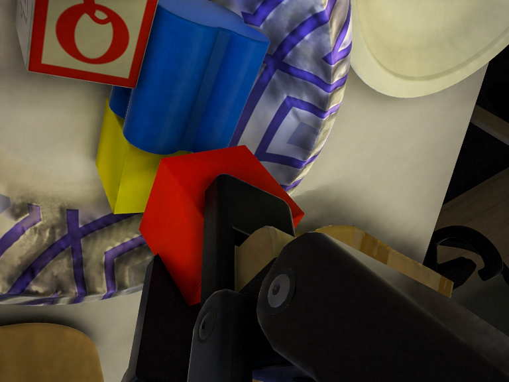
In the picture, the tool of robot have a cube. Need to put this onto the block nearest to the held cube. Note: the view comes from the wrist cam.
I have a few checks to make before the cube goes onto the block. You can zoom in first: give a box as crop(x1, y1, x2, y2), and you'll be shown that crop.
crop(60, 40, 300, 280)
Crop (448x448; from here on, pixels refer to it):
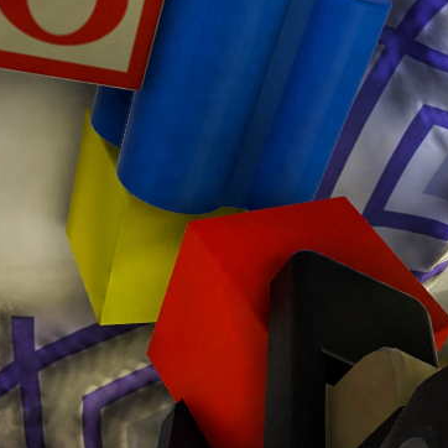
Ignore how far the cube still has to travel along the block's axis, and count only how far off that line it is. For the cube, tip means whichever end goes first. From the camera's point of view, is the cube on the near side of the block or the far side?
The near side.
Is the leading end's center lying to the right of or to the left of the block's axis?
right
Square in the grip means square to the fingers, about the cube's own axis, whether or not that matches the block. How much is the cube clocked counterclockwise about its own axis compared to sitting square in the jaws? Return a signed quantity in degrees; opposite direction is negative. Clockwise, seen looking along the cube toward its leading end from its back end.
13
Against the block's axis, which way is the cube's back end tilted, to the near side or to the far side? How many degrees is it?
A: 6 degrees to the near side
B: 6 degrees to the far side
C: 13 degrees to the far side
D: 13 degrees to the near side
C
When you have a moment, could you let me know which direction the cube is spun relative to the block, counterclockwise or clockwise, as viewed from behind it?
Counterclockwise
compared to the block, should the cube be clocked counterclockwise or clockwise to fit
clockwise
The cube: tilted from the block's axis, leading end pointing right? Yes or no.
no
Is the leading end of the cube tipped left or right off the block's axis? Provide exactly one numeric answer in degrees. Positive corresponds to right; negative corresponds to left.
-5
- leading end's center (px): (245, 274)
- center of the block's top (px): (192, 262)
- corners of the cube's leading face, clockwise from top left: (187, 220), (345, 194), (288, 313), (144, 354)
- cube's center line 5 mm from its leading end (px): (261, 296)
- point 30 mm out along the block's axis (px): (254, 379)
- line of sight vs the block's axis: 43 degrees
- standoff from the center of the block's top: 17.4 mm
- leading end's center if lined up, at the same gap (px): (226, 326)
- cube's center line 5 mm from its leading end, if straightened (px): (257, 293)
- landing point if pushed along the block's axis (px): (208, 212)
